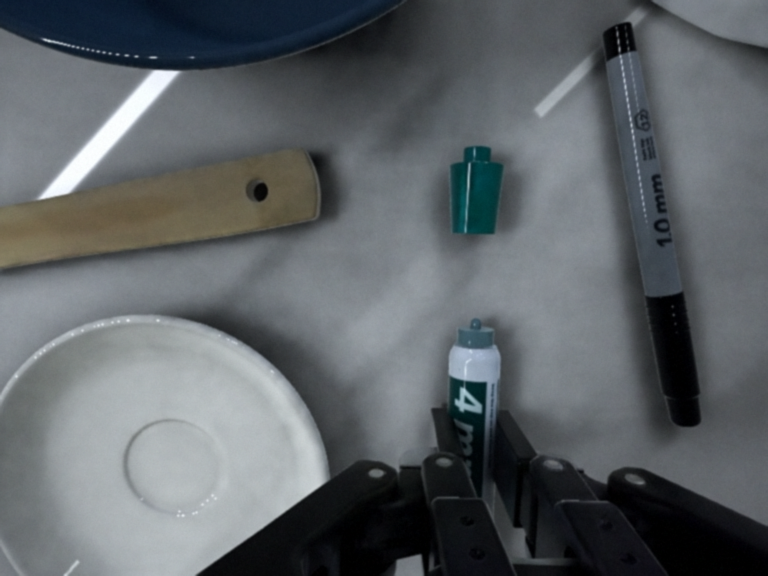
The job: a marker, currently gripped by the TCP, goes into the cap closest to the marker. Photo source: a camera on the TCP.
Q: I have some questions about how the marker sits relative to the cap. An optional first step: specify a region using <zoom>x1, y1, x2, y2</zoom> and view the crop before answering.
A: <zoom>380, 190, 650, 460</zoom>
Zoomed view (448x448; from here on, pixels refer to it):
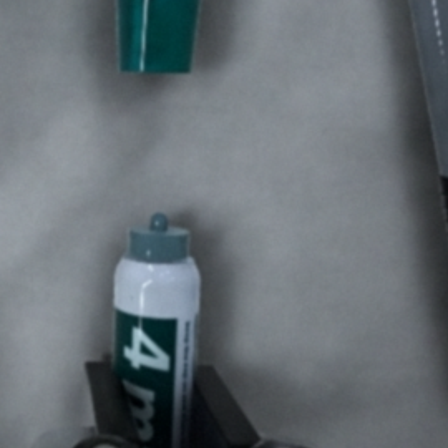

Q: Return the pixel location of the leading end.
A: (159,212)

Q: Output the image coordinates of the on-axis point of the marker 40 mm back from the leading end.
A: (151,399)

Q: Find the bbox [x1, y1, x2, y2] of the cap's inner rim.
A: [122, 71, 188, 73]

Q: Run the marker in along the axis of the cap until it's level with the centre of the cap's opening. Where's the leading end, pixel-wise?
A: (166,73)
